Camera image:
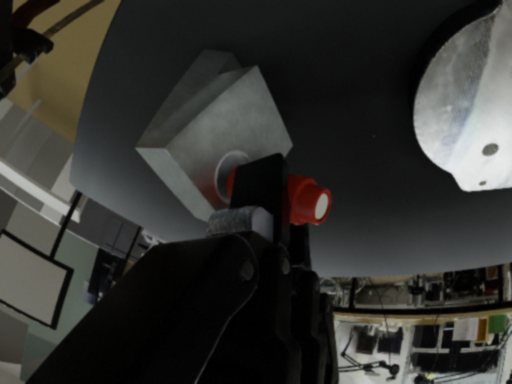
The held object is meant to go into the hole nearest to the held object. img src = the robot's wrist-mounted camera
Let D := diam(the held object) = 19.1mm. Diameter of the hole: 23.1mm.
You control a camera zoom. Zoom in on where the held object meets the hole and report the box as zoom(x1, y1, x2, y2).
zoom(140, 80, 330, 270)
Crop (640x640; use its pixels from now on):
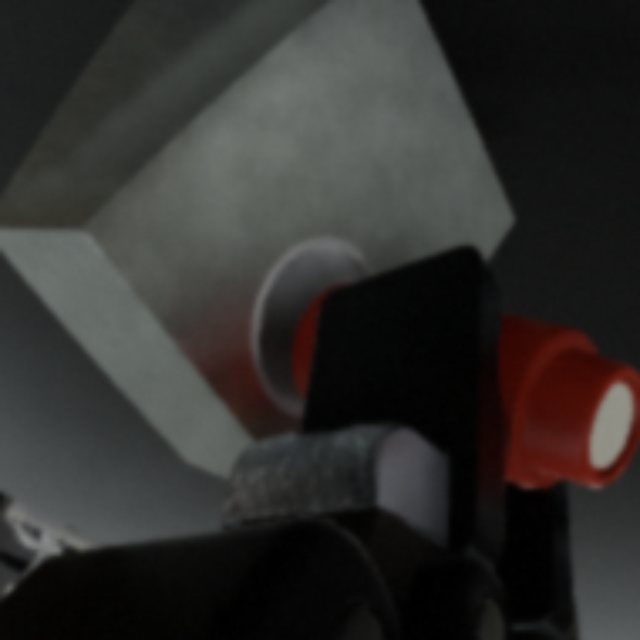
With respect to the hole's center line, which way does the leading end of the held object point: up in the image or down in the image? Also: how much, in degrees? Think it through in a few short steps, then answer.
Leading end at (342, 347)
30 mm back along its center line: (514, 397)
If it were straight, that would be at (523, 382)
The difference has a component of 16.6 px down in the image
At about 8.51 px/mm, that's 16.6 / 8.51 = 2.0 mm
Its back end leans asin(2.0 / 30) = 4° that way, so its leading end points up in the image
Answer: up, 4°
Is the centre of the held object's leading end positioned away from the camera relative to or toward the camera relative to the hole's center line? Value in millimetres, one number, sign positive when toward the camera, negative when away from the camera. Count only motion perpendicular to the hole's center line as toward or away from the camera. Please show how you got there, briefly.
Leading end at (342, 347), hole at (322, 328)
Gap along the axis ≈ 1.8 mm
Pushed straight in, it lands at (333, 345)
Its miss has a component of 14.2 px away from the camera
Scale that way ≈ 5.0 px/mm
Offset = 14.2 / 5.0 = 2.8 mm
Answer: -2.8
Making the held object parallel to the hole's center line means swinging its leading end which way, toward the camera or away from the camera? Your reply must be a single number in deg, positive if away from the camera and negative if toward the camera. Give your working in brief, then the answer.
If it were straight, the held object would be seen about 46° from end-on
It's seen about 44° from end-on
Its back end leans 46 - 44 = 2° toward the camera, so its leading end points away from the camera
Answer: -2
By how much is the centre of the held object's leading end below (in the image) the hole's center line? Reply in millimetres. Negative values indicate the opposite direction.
2.1
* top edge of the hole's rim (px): (337, 247)
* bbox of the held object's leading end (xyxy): [289, 280, 390, 413]
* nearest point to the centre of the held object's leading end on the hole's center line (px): (331, 330)
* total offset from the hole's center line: 3.5 mm
